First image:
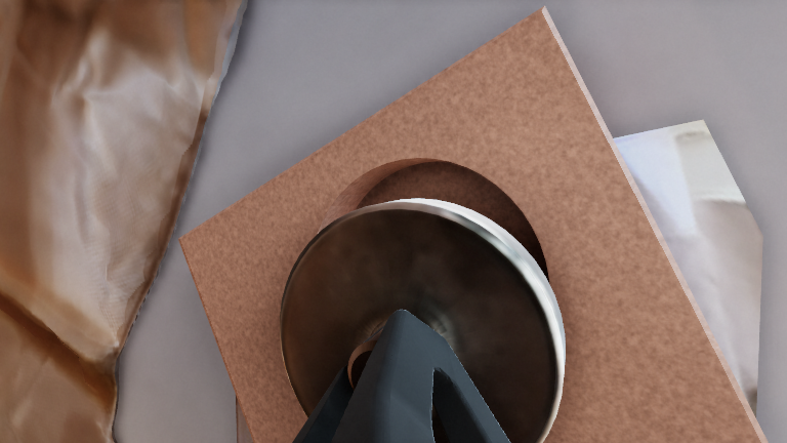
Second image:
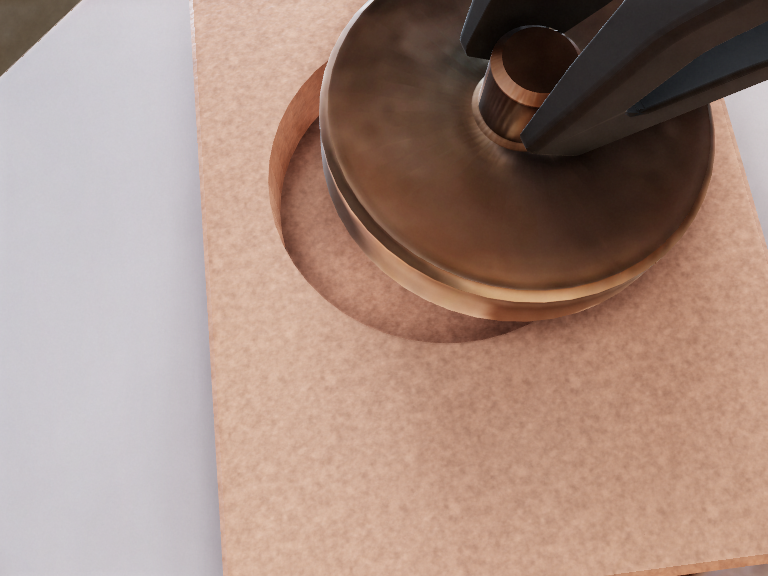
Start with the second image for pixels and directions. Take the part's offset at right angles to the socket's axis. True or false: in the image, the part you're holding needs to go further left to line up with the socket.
True

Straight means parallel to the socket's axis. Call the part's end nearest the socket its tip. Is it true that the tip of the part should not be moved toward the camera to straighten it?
Yes

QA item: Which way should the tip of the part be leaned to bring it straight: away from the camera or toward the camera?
The tip should be leaned 3° away from the camera.

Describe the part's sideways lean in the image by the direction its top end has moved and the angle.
Right, 3°

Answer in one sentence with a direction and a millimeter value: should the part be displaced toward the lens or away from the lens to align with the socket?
It should be displaced 3.8 mm toward the lens.
